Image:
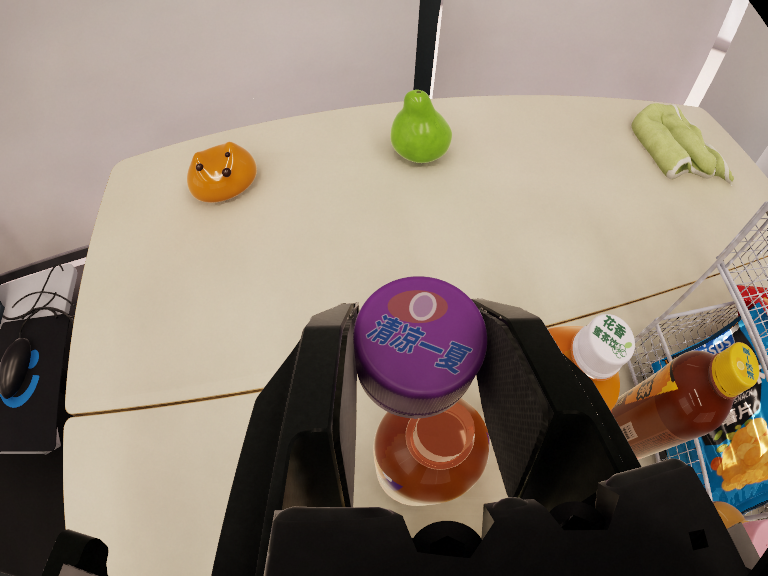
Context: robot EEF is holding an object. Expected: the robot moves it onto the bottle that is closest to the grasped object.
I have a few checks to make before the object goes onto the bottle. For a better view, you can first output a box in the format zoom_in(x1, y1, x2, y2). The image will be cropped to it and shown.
zoom_in(300, 300, 510, 510)
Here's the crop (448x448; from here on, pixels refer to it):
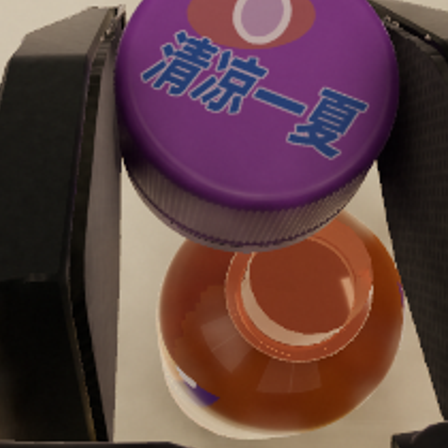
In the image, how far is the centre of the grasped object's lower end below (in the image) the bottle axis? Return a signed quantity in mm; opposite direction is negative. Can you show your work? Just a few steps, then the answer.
Bottom at [244, 132], bottle at [311, 273]
Gap along the axis ≈ 68.3 mm
Pushed straight on, it lands at [219, 260]
Its miss has a component of 14.9 px toward the top of the picture
Scale that way ≈ 5.0 px/mm
Offset = 14.9 / 5.0 = 3.0 mm
Answer: -3.0
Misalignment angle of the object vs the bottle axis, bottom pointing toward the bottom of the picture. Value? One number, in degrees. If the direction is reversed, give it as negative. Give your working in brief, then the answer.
Bottom at [244, 132]
10 mm back along its center line: [252, 98]
If it were straight, that would be at [251, 97]
The difference has a component of 0.7 px toward the bottom of the picture
At about 8.58 px/mm, that's 0.7 / 8.58 = 0.1 mm
Its upper end leans asin(0.1 / 10) = 1° that way, so its bottom points toward the top of the picture
Answer: -1
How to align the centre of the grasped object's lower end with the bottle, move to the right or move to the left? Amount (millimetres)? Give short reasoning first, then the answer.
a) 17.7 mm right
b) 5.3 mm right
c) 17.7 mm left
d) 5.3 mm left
Bottom at [244, 132], bottle at [311, 273]
Gap along the axis ≈ 68.3 mm
Pushed straight on, it lands at [219, 260]
Its miss has a component of 92.0 px to the left
Scale that way ≈ 5.19 px/mm
Offset = 92.0 / 5.19 = 17.7 mm
Answer: a
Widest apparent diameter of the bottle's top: 124 px
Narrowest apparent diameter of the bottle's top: 119 px
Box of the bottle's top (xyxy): [249, 214, 372, 334]
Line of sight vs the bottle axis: 15°
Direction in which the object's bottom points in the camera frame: [-0.01, 0.53, 0.85]
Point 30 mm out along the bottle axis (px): [338, 234]
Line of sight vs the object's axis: 22°
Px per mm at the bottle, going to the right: 5.1
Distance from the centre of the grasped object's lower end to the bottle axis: 18.0 mm
